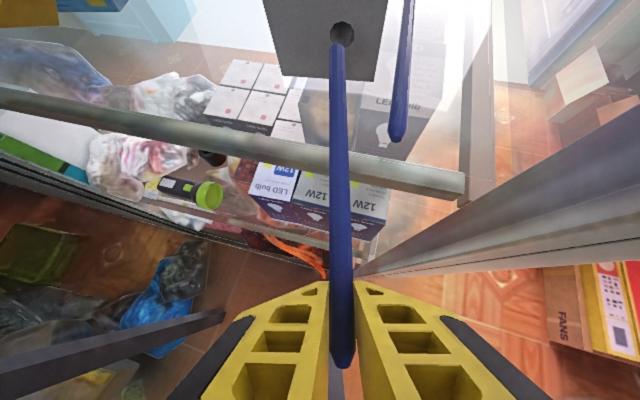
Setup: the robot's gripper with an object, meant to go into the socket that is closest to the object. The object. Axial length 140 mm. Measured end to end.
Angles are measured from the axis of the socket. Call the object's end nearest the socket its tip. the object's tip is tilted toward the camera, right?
yes

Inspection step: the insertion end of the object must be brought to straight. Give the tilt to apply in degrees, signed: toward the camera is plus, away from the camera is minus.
-9°

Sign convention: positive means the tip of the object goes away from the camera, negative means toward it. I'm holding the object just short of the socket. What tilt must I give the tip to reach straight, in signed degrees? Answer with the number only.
9

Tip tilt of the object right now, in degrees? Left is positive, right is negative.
+12°

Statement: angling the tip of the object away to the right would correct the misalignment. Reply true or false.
true

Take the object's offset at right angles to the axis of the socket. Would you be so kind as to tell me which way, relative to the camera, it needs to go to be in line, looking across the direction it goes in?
Away from the camera

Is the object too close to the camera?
Yes.

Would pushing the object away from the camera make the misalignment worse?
No
